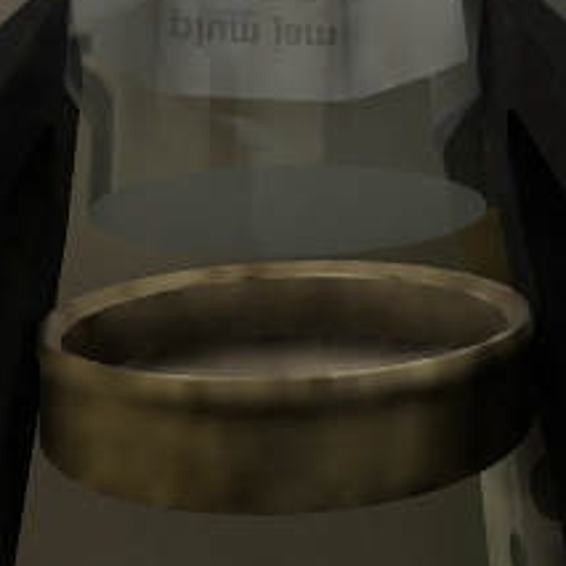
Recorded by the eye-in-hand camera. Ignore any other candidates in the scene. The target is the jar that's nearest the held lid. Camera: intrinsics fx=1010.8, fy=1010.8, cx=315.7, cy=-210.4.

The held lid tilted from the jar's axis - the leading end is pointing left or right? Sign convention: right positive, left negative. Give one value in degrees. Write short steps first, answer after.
Leading end at x=286, y=306
10 mm back along its center line: x=288, y=420
If it were straight, that would be at x=286, y=425
The difference has a component of 2.0 px right
At about 10.57 px/mm, that's 2.0 / 10.57 = 0.2 mm
Its back end leans asin(0.2 / 10) = 1° that way, so its leading end points left
Final answer: -1

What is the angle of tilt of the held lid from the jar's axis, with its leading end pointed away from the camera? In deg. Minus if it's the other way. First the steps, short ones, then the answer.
If it were straight, the held lid would be seen about 82° from end-on
It's seen about 102° from end-on
Its back end leans 102 - 82 = 20° away from the camera, so its leading end points toward the camera
Final answer: -20
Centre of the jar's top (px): x=288, y=218
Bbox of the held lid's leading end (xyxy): [35, 259, 533, 380]
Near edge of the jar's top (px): x=288, y=165
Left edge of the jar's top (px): x=87, y=222
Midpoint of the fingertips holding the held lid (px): x=280, y=21
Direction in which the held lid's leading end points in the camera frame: [-0.03, -0.97, 0.26]
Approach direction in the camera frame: [-0.02, -0.82, 0.57]
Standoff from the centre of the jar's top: 8.3 mm
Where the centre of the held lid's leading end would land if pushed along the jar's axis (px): x=285, y=217
